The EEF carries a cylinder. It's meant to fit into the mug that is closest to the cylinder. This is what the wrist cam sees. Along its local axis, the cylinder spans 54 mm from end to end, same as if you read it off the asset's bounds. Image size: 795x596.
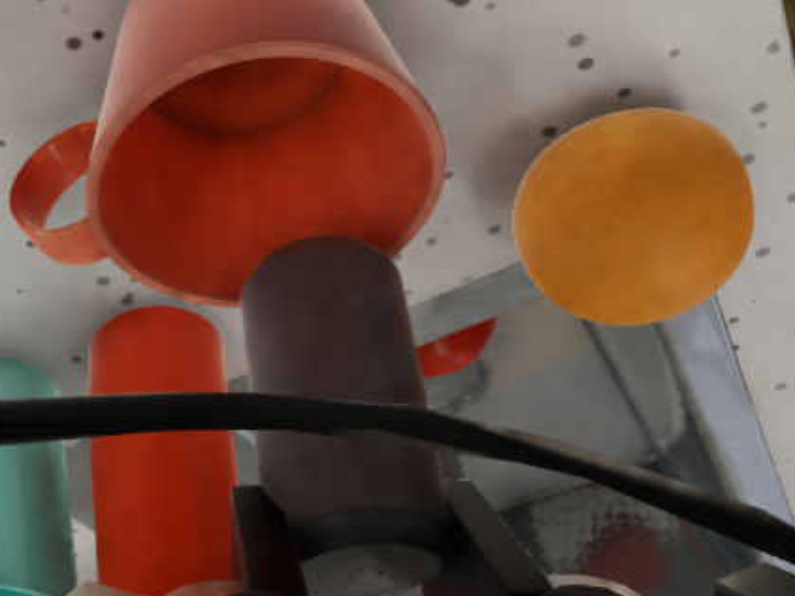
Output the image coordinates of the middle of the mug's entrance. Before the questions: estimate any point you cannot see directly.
(263, 194)

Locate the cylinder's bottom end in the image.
(317, 276)

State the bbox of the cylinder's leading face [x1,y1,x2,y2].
[246, 230, 389, 316]

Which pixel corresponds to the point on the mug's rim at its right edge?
(432, 161)

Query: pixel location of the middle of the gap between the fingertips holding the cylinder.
(348, 527)

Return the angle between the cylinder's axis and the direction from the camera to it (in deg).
54 degrees

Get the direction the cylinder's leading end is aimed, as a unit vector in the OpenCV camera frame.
[-0.03, -0.85, 0.52]

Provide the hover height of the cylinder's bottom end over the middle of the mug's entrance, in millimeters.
3.3 mm

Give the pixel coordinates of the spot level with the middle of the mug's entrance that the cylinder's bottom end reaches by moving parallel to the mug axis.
(314, 262)

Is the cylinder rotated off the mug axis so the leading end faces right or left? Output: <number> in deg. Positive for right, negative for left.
+1

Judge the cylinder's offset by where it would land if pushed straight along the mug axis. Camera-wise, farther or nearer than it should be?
Farther

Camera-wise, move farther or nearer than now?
Nearer

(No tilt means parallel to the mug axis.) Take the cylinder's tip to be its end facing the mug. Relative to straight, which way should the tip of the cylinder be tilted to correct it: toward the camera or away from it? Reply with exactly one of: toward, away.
away

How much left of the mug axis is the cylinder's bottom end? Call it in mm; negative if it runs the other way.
-6.5
